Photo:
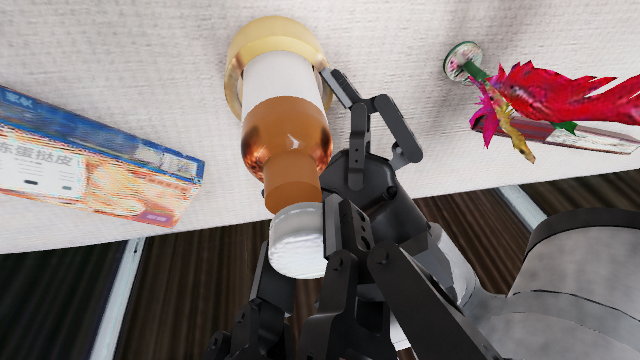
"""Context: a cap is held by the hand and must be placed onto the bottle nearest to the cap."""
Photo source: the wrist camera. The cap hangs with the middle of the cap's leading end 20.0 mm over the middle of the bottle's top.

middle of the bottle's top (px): [293, 200]
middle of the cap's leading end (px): [307, 228]
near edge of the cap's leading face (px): [304, 201]
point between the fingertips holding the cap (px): [309, 234]
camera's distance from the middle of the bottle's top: 16.1 cm
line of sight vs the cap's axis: 51°
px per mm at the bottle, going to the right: 1.7
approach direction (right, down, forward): [-0.17, -0.73, 0.66]
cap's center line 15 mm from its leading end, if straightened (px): [312, 253]
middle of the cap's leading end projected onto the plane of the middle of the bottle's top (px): [303, 199]
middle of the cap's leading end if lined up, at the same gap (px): [298, 229]

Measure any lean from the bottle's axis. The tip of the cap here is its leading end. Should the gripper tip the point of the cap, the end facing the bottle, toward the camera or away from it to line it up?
Toward the camera

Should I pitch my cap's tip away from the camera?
No.

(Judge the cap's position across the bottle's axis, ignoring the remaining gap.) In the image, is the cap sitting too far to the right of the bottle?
Yes

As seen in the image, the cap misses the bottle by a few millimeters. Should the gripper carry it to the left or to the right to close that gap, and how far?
To the left, 5.4 mm

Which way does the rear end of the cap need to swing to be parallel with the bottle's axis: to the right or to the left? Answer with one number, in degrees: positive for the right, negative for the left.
6

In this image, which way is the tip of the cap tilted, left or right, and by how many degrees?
Right, 6 degrees
